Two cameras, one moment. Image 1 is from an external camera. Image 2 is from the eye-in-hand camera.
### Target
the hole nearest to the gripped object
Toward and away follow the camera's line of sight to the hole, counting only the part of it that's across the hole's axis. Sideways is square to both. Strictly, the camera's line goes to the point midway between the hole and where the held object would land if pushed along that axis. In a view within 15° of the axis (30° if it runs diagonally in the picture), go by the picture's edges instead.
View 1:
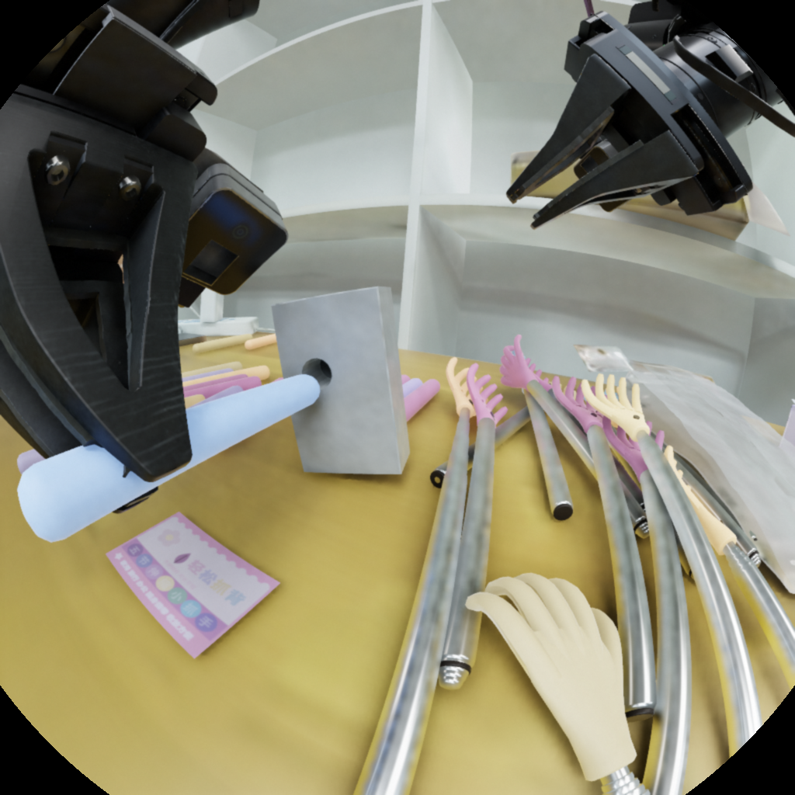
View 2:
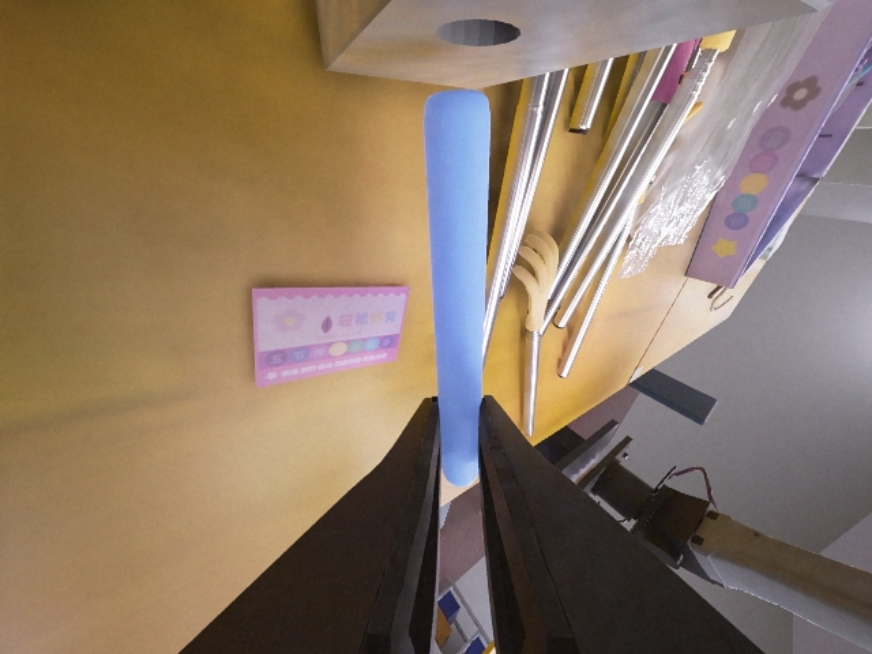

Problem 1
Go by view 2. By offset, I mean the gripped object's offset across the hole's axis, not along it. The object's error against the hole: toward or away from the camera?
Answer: Away

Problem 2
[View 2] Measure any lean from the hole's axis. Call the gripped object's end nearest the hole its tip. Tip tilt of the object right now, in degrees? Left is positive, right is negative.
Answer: +5°

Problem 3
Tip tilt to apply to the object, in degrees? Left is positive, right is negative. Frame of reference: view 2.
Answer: -5°

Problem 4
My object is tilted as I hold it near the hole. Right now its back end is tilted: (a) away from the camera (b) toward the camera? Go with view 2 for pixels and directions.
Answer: b

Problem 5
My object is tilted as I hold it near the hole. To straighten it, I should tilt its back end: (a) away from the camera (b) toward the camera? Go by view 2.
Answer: a

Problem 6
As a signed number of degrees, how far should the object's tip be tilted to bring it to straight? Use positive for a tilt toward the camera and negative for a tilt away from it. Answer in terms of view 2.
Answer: +4°

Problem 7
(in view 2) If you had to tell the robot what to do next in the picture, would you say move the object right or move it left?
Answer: I'd say move it right.

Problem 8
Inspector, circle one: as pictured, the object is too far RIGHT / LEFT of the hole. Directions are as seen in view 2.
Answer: Left
